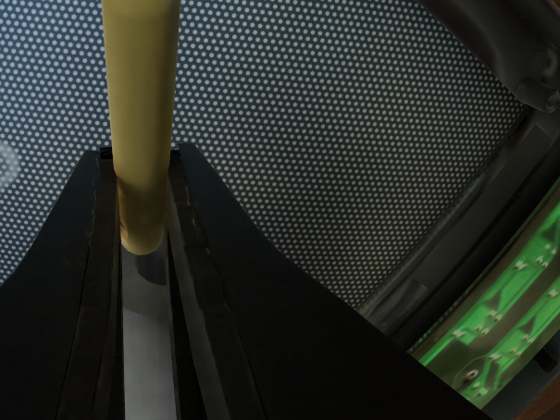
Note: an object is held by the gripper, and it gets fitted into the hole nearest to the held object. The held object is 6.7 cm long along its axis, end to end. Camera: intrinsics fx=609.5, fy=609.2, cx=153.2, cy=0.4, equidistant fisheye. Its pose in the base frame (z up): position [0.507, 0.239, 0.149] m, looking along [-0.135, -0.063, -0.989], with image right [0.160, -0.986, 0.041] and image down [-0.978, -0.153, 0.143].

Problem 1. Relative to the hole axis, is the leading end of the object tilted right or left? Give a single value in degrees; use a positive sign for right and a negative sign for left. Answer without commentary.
-1.2
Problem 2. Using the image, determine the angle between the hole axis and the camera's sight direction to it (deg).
43.4°
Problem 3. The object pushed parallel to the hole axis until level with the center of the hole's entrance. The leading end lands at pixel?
[142, 260]
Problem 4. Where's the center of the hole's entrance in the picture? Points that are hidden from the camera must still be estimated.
[167, 260]
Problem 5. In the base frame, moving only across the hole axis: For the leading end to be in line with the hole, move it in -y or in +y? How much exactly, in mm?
-y, 5 mm
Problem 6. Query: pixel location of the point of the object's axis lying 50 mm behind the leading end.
[140, 83]
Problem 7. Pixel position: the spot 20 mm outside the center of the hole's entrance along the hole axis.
[167, 181]
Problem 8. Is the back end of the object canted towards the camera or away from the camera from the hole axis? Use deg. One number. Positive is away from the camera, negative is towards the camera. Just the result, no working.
-24.0
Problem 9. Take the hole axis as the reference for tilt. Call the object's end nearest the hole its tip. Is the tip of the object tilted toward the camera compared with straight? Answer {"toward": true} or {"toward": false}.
{"toward": false}
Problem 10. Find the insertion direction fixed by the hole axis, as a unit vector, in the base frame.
[-0.95, -0.18, -0.24]
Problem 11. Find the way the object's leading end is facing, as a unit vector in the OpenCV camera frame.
[-0.01, 0.69, 0.72]
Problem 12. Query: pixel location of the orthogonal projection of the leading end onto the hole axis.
[167, 239]
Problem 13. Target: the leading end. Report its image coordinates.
[141, 239]
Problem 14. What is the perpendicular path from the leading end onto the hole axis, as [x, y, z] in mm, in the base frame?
[0.8, -4.7, 0.3]
